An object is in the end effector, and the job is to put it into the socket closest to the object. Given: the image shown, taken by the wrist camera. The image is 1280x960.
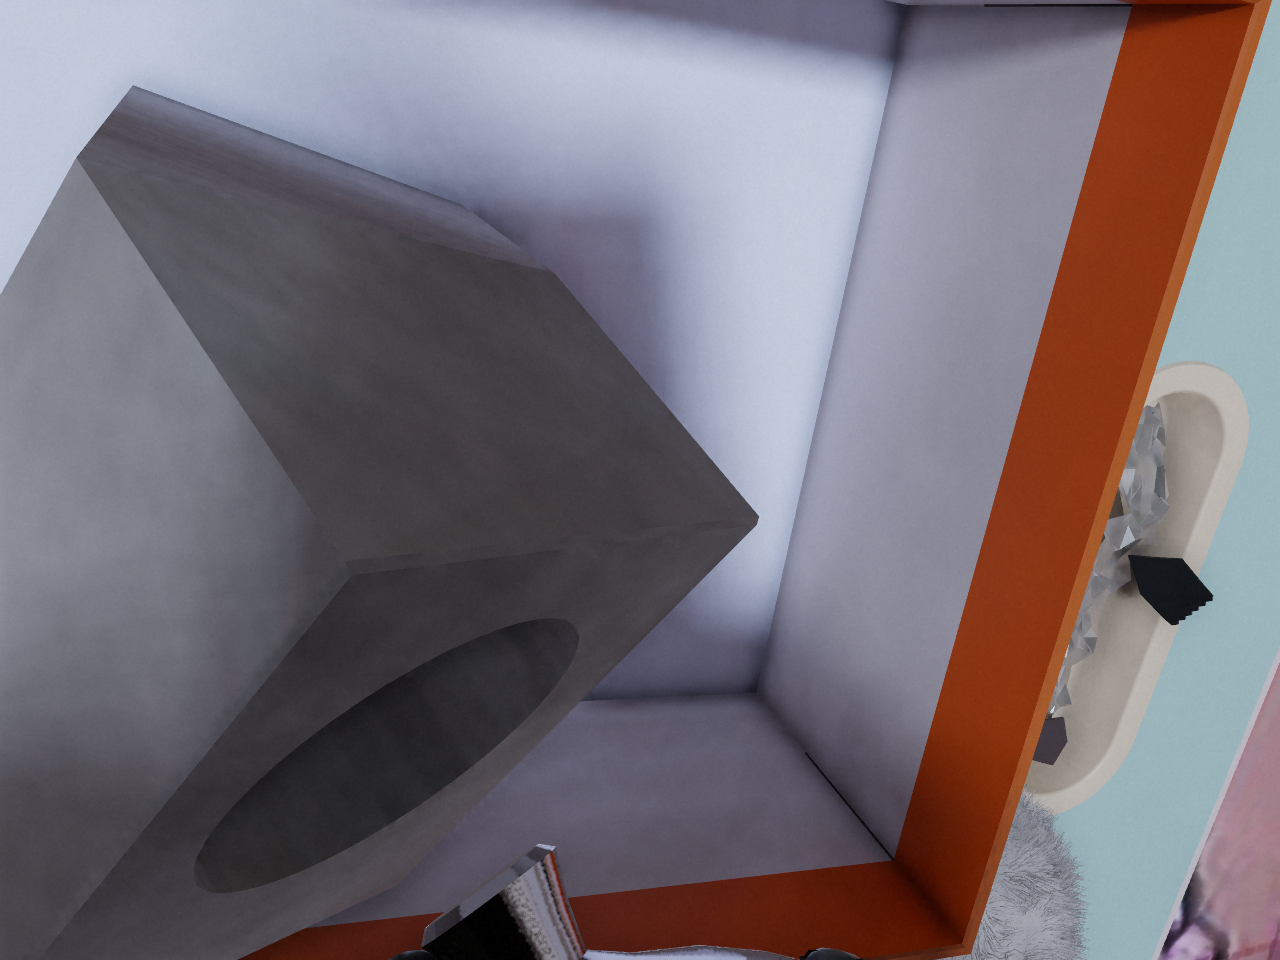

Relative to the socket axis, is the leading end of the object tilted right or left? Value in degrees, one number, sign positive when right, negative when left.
0

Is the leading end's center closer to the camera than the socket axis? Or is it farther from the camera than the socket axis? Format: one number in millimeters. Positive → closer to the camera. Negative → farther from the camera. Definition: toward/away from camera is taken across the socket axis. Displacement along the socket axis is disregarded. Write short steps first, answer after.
Leading end at (482,885), socket at (402,756)
Gap along the axis ≈ 12.2 mm
Pushed straight in, it lands at (404,763)
Its miss has a component of 6.4 px farther from the camera
Scale that way ≈ 3.16 px/mm
Offset = 6.4 / 3.16 = 2.0 mm
Final answer: -2.0

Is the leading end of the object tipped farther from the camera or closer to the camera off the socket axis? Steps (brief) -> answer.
If it were straight, the object would be seen about 82° from end-on
It's seen about 91° from end-on
Its rear end leans 91 - 82 = 9° farther from the camera, so its leading end points closer to the camera
Final answer: closer

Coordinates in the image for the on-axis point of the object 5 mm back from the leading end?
(517,938)

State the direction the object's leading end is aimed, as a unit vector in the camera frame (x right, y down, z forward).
[-0.58, -0.80, 0.18]
